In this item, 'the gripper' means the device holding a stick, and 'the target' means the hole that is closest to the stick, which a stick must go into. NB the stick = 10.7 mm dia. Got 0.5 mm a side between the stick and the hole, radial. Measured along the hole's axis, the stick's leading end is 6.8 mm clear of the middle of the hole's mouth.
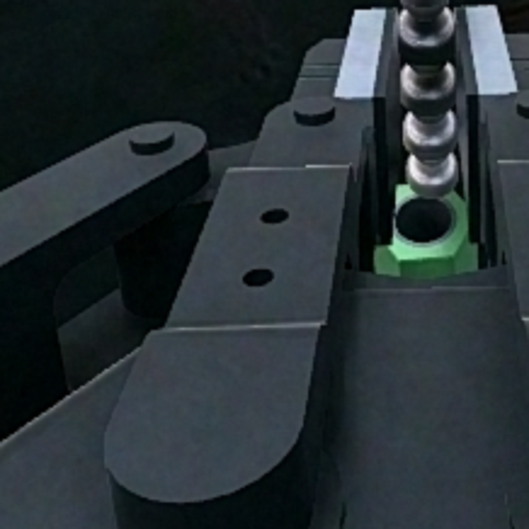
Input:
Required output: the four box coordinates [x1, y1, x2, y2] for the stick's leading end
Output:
[406, 153, 458, 199]

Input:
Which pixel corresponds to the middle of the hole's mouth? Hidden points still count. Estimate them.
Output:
[423, 219]

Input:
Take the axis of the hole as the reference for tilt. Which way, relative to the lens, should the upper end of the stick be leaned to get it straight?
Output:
Away from the lens

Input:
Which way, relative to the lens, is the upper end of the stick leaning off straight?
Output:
Toward the lens

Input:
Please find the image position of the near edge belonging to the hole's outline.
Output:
[424, 243]

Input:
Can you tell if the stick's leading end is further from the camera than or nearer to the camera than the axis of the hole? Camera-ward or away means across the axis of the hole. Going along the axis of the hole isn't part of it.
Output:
further

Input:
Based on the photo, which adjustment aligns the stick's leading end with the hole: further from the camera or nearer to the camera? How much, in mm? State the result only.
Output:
nearer, 5 mm

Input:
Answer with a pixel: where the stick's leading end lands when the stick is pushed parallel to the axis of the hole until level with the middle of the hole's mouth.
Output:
[433, 197]

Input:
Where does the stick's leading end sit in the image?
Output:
[432, 176]

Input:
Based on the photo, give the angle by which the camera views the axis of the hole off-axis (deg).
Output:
38.1°

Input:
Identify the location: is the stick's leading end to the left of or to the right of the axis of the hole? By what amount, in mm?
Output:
right, 2 mm

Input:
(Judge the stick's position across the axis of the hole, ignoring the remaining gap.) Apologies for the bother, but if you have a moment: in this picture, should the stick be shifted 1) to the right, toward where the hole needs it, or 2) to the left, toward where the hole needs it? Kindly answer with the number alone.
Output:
2
